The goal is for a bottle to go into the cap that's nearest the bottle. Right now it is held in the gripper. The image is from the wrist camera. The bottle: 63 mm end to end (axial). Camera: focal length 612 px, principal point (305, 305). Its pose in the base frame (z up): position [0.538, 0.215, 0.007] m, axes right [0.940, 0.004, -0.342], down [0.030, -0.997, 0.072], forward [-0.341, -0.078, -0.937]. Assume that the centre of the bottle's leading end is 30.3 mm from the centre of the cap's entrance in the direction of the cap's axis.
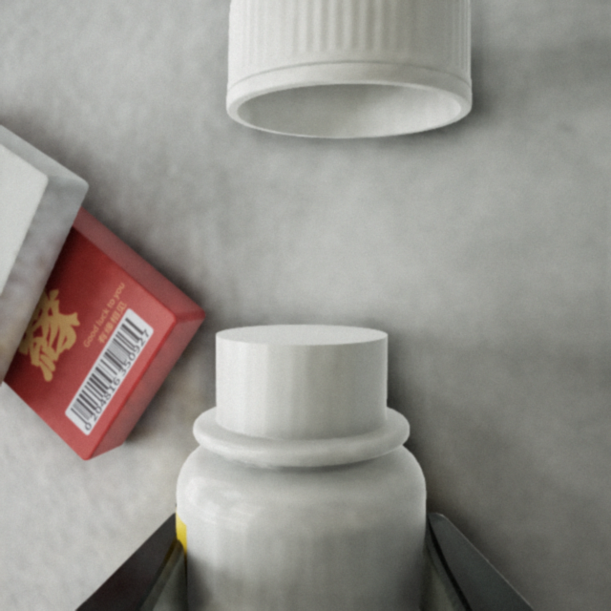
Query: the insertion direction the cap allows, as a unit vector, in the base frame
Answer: [0.00, 1.00, 0.00]
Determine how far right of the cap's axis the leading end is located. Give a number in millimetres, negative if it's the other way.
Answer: -6.2
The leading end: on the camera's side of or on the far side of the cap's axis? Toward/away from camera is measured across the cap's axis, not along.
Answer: Far side
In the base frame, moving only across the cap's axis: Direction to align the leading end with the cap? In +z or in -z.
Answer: +z
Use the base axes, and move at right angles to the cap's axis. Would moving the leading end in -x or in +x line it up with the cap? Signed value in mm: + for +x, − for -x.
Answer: 7.1
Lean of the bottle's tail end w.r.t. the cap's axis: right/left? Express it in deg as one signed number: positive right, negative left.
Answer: 0
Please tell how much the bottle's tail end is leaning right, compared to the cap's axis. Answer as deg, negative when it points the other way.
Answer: 0
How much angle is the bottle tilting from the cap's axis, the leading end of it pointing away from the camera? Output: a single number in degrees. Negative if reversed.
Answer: 0
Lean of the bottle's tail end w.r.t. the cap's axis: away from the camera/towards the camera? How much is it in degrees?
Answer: 0°
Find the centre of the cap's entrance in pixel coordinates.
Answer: (347, 114)
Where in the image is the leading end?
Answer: (301, 333)
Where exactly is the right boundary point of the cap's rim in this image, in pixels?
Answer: (459, 114)
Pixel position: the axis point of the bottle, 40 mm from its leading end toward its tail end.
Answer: (301, 597)
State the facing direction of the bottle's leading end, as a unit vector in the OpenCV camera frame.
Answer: [0.00, -1.00, -0.07]
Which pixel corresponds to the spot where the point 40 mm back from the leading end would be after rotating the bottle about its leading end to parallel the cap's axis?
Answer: (300, 596)
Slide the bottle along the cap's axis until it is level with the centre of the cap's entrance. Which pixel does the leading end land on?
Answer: (302, 121)
